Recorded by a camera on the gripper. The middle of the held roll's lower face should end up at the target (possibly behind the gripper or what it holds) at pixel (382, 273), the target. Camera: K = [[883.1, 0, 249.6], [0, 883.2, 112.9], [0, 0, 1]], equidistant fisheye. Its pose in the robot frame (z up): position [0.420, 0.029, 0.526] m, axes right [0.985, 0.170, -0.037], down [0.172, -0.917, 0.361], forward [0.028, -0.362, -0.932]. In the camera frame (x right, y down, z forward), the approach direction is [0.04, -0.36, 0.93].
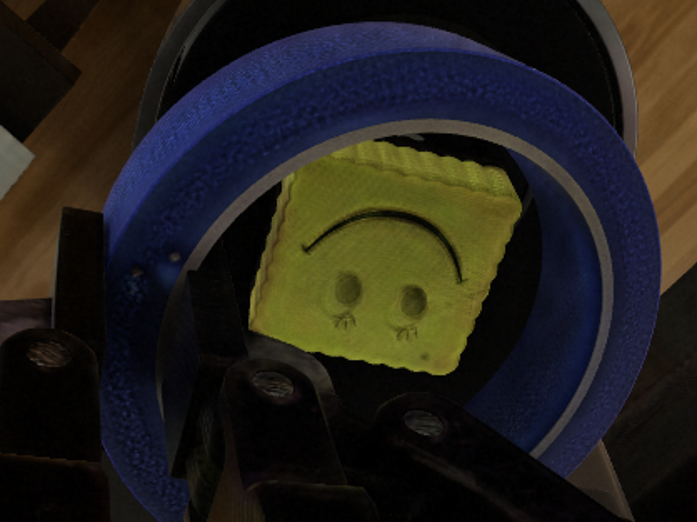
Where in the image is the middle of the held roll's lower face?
(360, 292)
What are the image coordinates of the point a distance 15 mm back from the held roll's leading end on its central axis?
(384, 329)
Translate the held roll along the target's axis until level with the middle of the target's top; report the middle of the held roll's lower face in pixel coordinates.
(352, 230)
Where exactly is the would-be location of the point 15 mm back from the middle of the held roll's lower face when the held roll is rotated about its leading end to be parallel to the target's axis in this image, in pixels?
(366, 338)
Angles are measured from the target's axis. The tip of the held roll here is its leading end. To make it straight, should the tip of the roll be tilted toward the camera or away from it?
The tip should be tilted 3.7° toward the camera.
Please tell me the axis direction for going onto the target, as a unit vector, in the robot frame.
[0.00, 0.00, -1.00]
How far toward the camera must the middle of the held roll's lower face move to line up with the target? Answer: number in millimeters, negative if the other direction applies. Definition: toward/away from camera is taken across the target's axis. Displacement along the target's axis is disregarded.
-12.0
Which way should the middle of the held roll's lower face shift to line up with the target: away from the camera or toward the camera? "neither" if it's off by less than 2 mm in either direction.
away
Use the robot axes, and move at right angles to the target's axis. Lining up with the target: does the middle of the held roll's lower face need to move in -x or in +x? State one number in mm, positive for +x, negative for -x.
9.0
